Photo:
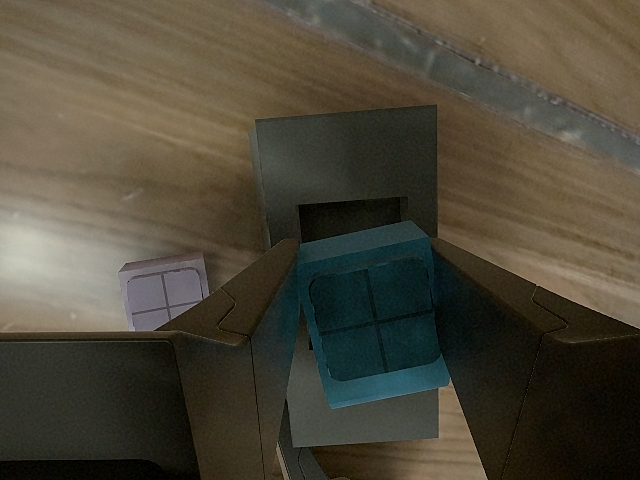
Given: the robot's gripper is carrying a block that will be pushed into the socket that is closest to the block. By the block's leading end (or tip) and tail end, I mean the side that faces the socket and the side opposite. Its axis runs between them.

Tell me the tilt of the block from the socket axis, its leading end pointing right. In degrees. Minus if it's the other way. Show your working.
Leading end at x=370, y=312
20 mm back along its center line: x=380, y=346
If it were straight, that would be at x=379, y=348
The difference has a component of 1.4 px right
At about 4.22 px/mm, that's 1.4 / 4.22 = 0.3 mm
Its tail end leans asin(0.3 / 20) = 1° that way, so its leading end points left
=> -1
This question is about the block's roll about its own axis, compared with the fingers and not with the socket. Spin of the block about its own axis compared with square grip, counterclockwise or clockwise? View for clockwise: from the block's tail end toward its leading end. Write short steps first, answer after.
Across its leading end, its midline runs from x=315, y=323 to x=425, y=300
Square in the fingers, that would run from x=314, y=312 to x=425, y=311
So it's rolled about 12° counterclockwise
=> Counterclockwise
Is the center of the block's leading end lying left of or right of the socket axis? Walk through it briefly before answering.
Leading end at x=370, y=312, socket at x=355, y=277
Gap along the axis ≈ 21.5 mm
Pushed straight in, it lands at x=362, y=284
Its miss has a component of 5.2 px right
Scale that way ≈ 3.03 px/mm
Offset = 5.2 / 3.03 = 1.7 mm
=> Right
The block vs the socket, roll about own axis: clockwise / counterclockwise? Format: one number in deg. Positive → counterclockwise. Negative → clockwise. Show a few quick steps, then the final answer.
Across its leading end, its midline runs from x=315, y=323 to x=425, y=300
Matched to the socket, that would run from x=314, y=316 to x=425, y=308
So it's rolled about 8° counterclockwise
=> 8
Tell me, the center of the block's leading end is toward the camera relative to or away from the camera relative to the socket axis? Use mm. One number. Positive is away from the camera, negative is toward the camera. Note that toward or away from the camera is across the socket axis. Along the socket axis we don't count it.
3.0
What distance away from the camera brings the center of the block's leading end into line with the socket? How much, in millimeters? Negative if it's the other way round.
-3.0
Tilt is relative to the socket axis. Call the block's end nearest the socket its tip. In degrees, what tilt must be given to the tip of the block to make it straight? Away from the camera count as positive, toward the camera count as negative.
-2°
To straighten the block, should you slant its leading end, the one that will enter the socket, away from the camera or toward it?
toward
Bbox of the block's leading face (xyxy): [296, 219, 438, 395]
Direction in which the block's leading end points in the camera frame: [-0.01, -0.24, 0.97]
